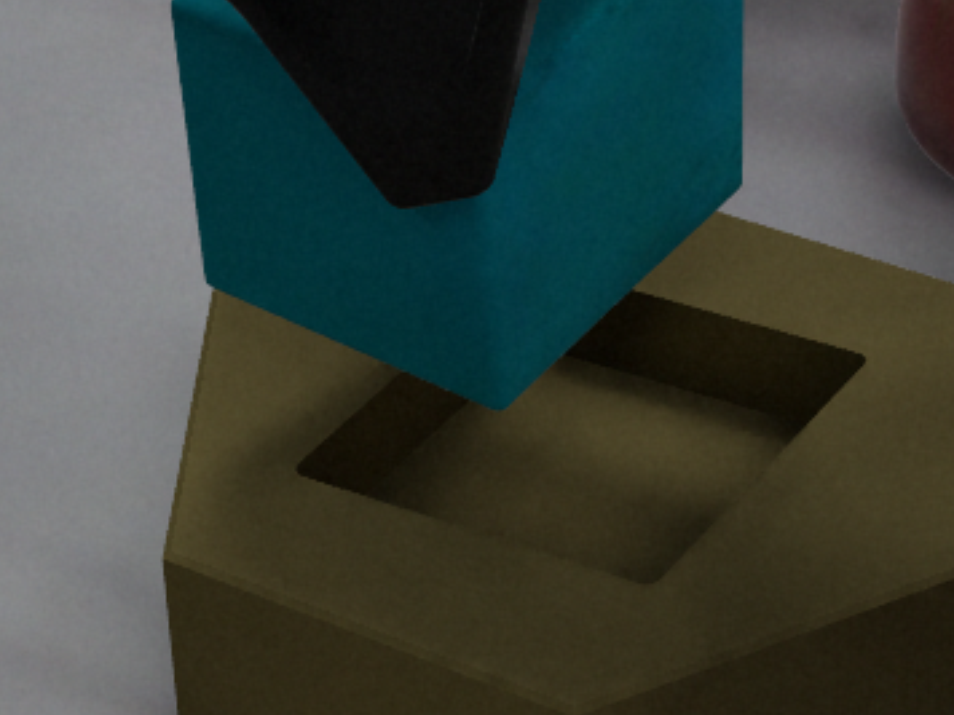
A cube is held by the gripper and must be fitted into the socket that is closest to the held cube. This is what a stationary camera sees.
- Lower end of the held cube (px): (476, 238)
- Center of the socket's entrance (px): (585, 413)
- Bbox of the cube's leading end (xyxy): [201, 65, 748, 433]
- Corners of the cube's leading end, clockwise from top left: (201, 288), (464, 65), (748, 189), (489, 433)
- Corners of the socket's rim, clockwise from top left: (291, 470), (534, 251), (869, 358), (643, 598)
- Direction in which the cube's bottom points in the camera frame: [0.08, 0.75, 0.66]
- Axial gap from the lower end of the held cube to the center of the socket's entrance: 20.1 mm
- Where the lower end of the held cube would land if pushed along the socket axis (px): (482, 390)
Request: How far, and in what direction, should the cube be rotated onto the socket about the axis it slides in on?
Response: 6 degrees counterclockwise
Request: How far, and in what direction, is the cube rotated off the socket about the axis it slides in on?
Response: 6 degrees clockwise
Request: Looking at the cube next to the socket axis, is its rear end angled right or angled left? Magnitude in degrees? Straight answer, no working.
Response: Left, 3°
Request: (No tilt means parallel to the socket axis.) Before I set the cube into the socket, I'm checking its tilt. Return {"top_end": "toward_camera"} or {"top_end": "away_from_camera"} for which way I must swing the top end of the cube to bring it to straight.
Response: {"top_end": "away_from_camera"}
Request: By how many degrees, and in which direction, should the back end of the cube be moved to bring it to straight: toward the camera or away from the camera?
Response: 8°, away from the camera
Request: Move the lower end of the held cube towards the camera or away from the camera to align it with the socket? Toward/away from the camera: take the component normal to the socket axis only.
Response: Towards
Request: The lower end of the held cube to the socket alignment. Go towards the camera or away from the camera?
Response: Towards
